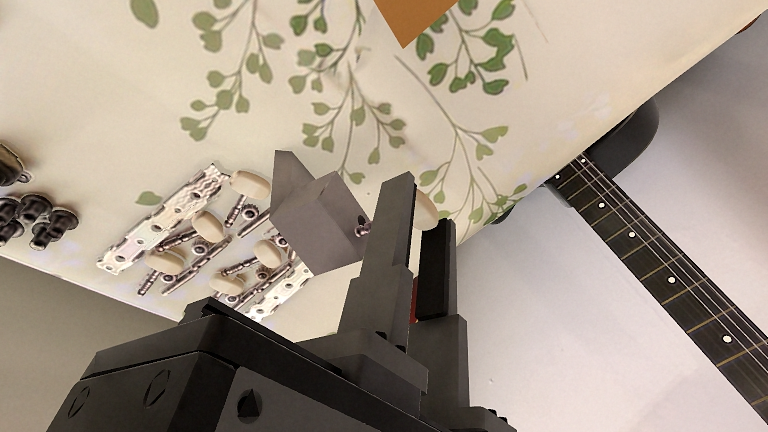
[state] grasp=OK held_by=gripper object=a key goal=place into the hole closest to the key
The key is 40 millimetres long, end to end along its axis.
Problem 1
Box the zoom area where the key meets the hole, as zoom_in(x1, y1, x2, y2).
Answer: zoom_in(310, 190, 410, 290)
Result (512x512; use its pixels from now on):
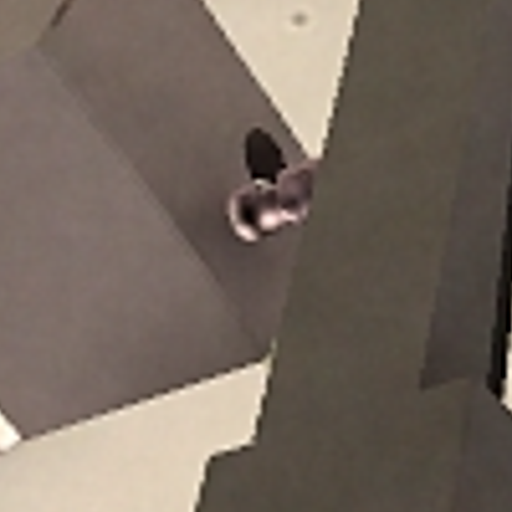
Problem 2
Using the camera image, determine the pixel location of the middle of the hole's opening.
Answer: [266, 164]
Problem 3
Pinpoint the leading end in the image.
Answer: [246, 215]
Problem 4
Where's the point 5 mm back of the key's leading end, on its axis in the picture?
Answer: [289, 198]
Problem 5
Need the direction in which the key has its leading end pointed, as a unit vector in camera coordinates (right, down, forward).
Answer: [-0.80, 0.31, 0.51]
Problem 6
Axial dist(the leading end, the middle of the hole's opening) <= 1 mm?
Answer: yes
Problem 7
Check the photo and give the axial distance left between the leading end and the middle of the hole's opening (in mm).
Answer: 0.6 mm
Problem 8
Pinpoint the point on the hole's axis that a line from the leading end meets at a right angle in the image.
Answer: [271, 162]
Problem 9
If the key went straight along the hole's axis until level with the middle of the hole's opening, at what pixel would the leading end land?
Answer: [240, 216]
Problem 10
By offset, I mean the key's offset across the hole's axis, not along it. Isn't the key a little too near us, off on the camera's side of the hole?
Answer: Yes
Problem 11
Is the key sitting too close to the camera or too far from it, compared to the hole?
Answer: Too close
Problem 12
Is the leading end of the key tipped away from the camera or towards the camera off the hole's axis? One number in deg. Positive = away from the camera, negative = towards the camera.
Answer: +5
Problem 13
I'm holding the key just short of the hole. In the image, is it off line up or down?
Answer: down
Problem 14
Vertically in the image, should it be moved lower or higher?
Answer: Higher
